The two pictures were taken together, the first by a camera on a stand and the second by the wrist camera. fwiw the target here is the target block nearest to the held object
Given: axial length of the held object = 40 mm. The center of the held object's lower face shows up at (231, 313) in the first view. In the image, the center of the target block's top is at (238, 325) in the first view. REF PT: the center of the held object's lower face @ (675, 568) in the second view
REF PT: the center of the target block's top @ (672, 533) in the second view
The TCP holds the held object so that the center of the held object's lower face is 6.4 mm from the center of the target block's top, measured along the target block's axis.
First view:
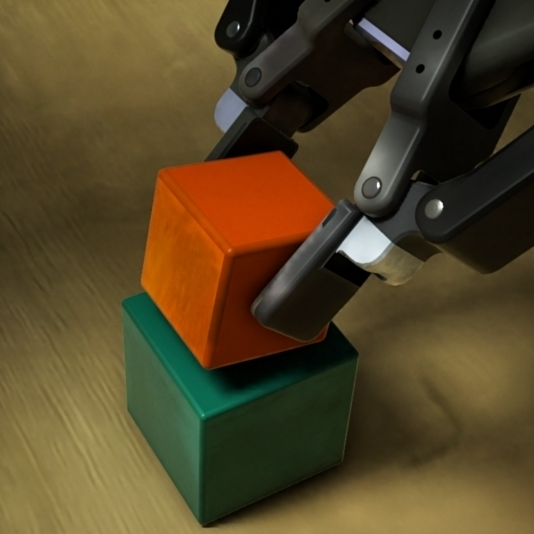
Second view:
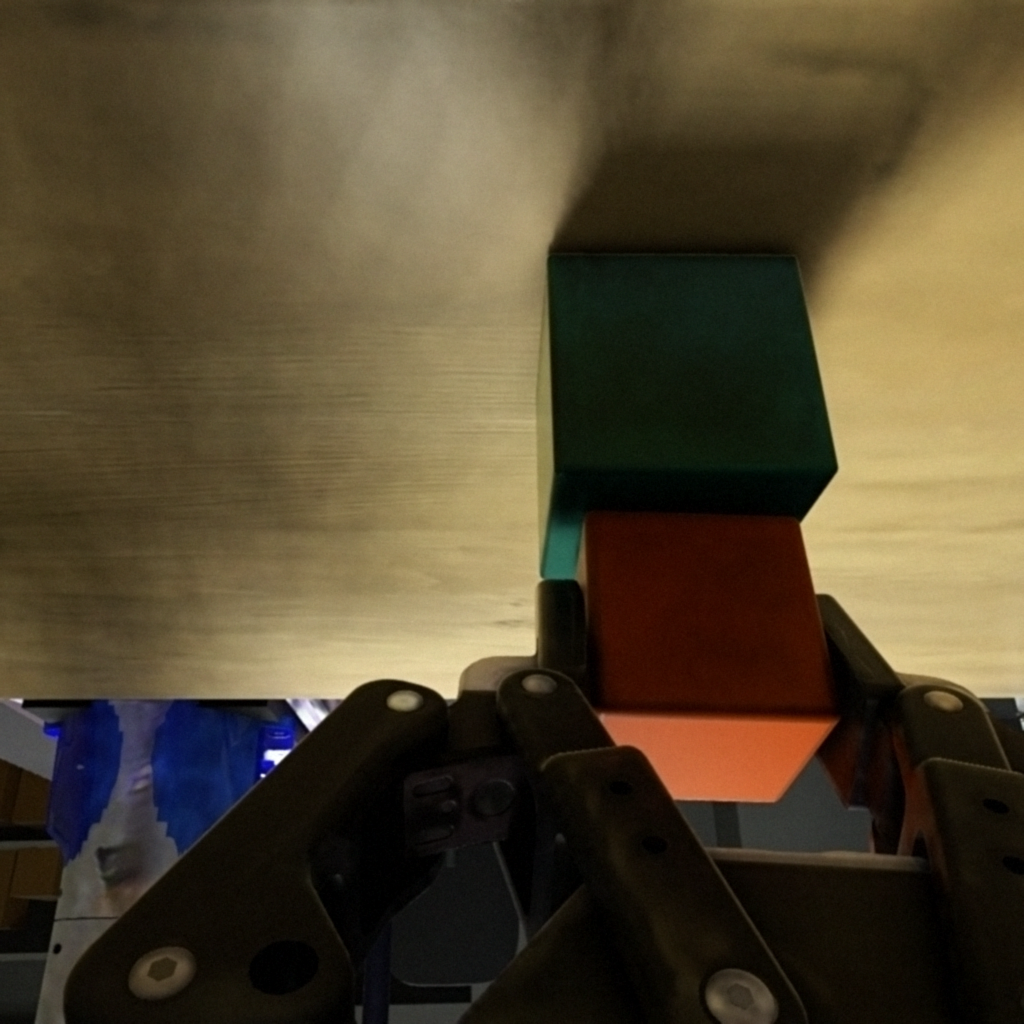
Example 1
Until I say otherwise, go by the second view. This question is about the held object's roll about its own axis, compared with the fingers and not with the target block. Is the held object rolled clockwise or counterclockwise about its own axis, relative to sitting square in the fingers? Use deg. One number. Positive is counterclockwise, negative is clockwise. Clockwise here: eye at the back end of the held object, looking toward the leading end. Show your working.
Across its leading end, its midline runs from (576, 565) to (773, 571)
Square in the fingers, that would run from (576, 565) to (773, 571)
So it's rolled about 0°
Final answer: 0

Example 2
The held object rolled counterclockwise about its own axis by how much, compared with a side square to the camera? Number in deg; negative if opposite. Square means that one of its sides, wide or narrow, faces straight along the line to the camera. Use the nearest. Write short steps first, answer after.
Across its leading end, its midline runs from (576, 565) to (773, 571)
Square to the camera, that would run from (577, 577) to (776, 559)
So it's rolled about 13° clockwise
Final answer: -13

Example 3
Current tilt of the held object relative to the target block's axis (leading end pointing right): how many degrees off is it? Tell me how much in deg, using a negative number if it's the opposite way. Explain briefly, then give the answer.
Leading end at (675, 568)
30 mm back along its center line: (689, 709)
If it were straight, that would be at (690, 719)
The difference has a component of 0.1 px left
At about 5.63 px/mm, that's 0.1 / 5.63 = 0.0 mm
Its back end leans asin(0.0 / 30) = 0° that way
Final answer: 0

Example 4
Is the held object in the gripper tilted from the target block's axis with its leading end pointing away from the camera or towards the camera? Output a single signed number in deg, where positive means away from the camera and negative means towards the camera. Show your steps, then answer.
If it were straight, the held object would be seen about 68° from end-on
It's seen about 57° from end-on
Its back end leans 68 - 57 = 11° towards the camera, so its leading end points away from the camera
Final answer: 11
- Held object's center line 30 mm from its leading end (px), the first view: (250, 226)
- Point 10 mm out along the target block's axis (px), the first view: (240, 300)
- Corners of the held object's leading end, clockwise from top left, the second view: (584, 505), (801, 512), (750, 620), (569, 615)
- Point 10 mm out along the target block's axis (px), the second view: (677, 580)
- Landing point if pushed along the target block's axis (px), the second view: (672, 539)
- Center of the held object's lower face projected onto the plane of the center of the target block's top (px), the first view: (231, 329)
